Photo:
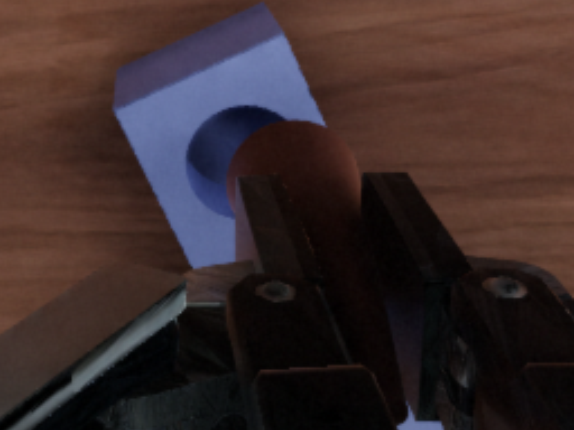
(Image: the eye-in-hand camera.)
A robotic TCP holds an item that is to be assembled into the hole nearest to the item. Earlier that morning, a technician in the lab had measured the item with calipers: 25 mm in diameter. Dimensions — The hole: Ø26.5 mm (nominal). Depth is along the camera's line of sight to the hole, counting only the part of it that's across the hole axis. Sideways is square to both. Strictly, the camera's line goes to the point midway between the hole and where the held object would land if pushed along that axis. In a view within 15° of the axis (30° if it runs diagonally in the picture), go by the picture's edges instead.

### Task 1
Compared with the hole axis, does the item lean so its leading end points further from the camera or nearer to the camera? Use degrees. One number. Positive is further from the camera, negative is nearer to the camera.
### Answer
-1

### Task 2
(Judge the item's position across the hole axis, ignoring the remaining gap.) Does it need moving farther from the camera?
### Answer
Yes.

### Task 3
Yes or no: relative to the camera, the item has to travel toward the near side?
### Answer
No

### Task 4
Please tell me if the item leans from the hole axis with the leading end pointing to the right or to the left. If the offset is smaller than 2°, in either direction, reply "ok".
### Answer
ok

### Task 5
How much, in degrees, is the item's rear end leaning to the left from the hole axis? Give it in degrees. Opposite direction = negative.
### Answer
-1

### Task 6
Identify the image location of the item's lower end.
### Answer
[292, 182]

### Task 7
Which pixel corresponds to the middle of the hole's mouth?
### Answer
[245, 163]

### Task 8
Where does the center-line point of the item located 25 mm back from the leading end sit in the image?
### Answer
[316, 237]

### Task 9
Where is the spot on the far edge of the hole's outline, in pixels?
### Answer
[264, 216]

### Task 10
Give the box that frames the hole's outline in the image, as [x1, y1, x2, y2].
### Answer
[185, 105, 305, 219]

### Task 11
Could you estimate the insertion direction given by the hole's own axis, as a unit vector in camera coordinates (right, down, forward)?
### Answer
[0.03, -0.23, 0.97]

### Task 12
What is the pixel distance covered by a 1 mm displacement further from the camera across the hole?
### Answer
4.3

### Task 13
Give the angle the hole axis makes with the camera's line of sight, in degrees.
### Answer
20

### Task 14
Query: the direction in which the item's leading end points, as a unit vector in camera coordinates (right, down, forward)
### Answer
[0.01, -0.24, 0.97]

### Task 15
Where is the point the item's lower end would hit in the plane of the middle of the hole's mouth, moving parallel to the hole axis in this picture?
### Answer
[271, 132]

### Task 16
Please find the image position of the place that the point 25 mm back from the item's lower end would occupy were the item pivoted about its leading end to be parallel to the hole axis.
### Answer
[313, 235]
